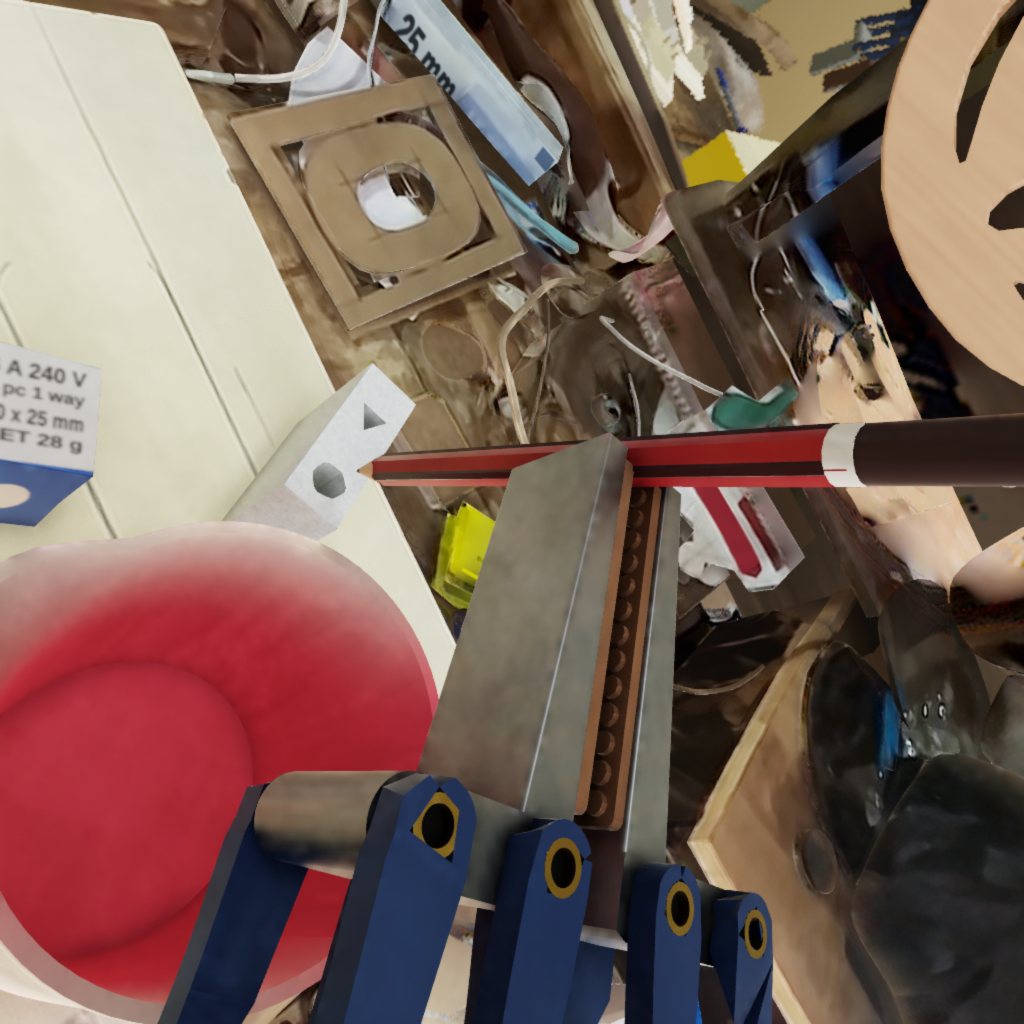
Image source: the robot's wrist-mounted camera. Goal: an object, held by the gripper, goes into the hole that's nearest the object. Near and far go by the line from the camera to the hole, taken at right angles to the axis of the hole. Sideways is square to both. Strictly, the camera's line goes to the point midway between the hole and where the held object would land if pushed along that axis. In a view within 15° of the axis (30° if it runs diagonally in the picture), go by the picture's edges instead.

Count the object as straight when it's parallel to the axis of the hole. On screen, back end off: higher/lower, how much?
Lower, 13°
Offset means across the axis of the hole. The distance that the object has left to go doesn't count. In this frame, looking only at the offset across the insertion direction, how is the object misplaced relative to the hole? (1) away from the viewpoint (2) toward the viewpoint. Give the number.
2
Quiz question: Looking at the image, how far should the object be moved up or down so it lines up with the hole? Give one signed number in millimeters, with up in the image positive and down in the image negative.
+2.0 mm
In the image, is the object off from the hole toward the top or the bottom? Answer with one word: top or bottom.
bottom
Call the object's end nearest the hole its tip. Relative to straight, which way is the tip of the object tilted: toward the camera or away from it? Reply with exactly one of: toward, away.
away
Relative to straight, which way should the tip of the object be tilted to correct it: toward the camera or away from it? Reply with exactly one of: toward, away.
toward
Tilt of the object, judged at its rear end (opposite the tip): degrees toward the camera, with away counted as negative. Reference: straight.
16°
